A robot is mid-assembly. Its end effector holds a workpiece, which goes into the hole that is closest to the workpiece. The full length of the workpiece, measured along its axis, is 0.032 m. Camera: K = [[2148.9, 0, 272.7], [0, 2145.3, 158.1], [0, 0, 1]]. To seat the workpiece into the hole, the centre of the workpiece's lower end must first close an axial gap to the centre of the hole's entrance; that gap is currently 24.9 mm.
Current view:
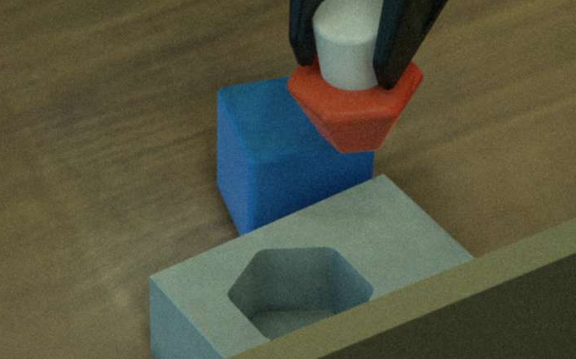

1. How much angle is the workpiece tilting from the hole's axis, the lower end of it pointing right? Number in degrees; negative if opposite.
4
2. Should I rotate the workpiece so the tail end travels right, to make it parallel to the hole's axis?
yes
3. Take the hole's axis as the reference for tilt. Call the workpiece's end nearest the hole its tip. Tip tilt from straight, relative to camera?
2° away from the camera.
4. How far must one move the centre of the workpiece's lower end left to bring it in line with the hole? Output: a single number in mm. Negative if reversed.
10.2
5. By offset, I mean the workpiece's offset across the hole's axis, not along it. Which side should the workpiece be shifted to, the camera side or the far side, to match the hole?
The camera side, 24.8 mm.
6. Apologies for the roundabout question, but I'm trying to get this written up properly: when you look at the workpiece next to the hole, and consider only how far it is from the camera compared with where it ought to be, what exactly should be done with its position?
Move it closer to the camera
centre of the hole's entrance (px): (300, 292)
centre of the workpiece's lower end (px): (356, 132)
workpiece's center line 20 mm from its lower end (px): (354, 60)
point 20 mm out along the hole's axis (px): (303, 223)
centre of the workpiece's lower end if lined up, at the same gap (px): (304, 205)
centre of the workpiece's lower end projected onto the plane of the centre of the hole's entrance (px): (351, 217)
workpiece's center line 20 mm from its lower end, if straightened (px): (360, 58)
